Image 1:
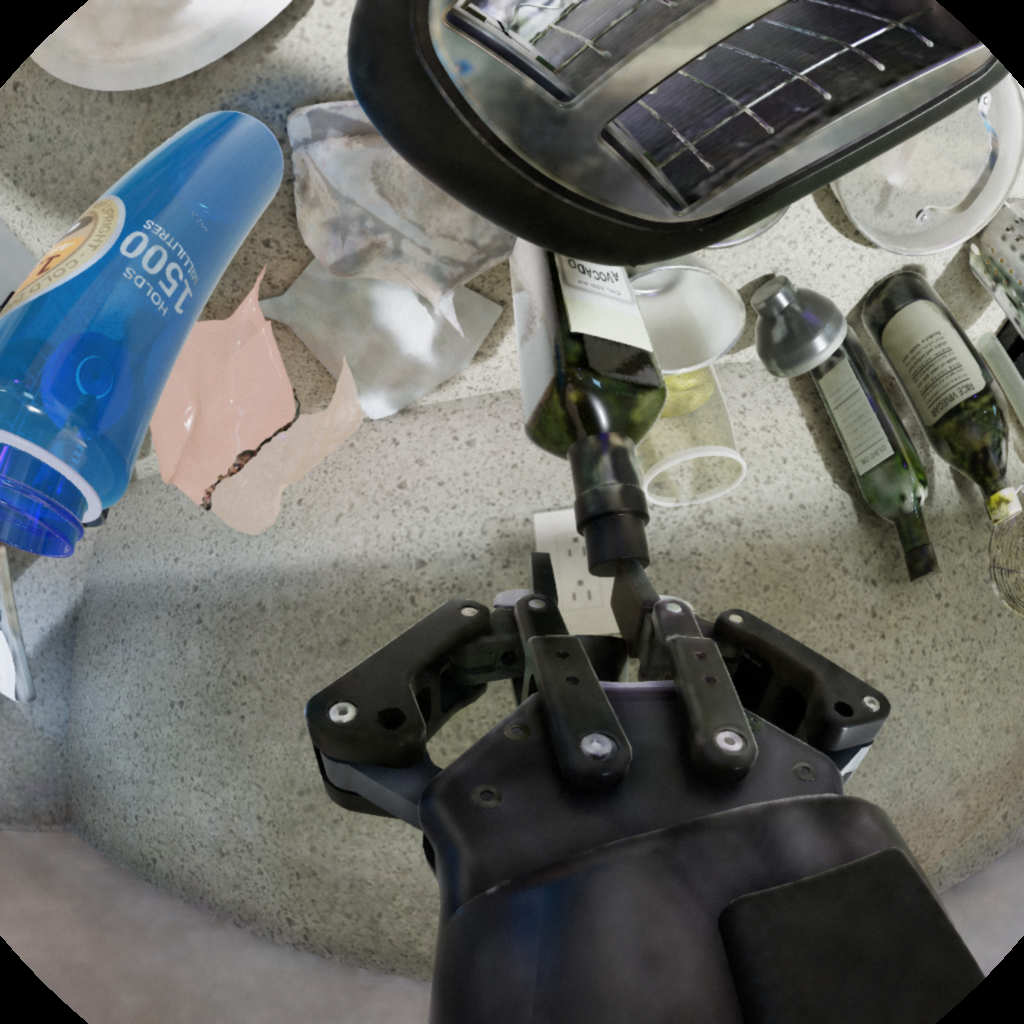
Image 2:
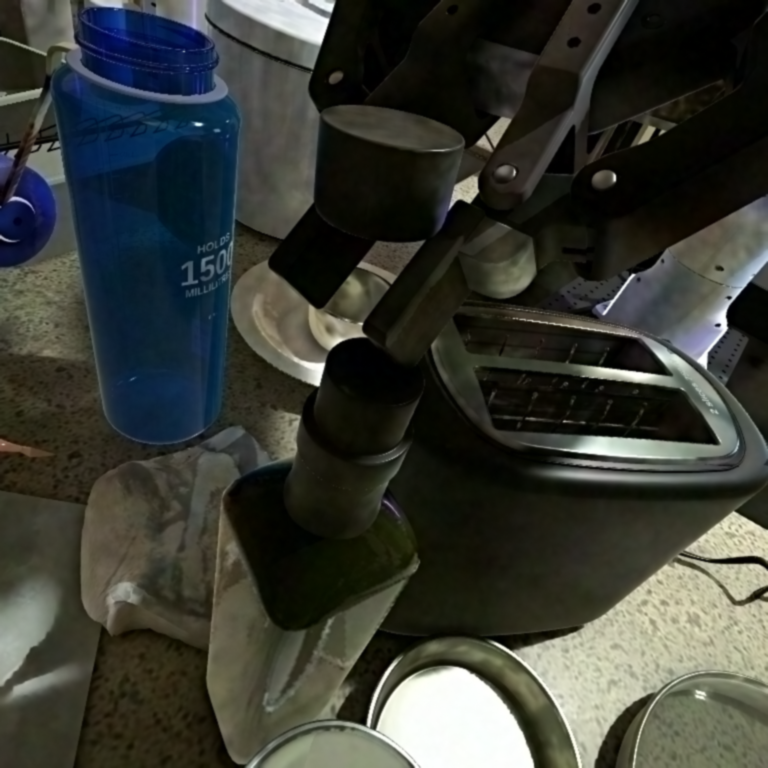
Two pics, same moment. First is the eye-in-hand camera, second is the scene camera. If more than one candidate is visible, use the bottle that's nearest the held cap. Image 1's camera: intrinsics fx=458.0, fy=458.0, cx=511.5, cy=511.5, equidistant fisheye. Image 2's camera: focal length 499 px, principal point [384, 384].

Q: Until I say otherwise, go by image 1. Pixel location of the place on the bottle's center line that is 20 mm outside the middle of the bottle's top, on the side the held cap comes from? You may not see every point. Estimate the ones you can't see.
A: [626, 618]
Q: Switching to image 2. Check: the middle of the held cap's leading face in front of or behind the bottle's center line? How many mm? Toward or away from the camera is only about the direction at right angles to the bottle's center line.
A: 18.7 mm behind
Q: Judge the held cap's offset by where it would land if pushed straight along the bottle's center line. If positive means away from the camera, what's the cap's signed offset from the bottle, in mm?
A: +18.7 mm
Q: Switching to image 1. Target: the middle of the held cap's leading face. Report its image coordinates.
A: [584, 640]
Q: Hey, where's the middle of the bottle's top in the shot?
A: [619, 568]
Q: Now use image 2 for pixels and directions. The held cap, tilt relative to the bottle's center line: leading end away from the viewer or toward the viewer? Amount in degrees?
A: 2° toward
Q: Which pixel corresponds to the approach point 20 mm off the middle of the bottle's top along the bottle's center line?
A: [400, 301]
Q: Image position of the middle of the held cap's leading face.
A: [379, 214]
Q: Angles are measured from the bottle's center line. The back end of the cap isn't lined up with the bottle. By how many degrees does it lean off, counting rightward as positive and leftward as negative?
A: -6°
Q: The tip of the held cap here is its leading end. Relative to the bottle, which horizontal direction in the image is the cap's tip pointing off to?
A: Right
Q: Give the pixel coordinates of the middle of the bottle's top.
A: [376, 369]
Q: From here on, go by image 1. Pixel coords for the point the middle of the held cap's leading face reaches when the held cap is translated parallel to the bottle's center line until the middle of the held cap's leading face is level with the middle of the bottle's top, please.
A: [576, 562]
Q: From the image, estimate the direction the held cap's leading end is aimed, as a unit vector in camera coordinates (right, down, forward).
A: [0.06, -0.91, 0.40]
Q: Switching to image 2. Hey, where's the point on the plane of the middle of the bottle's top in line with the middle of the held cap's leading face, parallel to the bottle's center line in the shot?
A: [351, 314]
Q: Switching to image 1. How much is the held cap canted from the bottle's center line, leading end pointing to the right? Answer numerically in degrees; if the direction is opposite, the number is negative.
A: 7
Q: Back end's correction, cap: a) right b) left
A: a
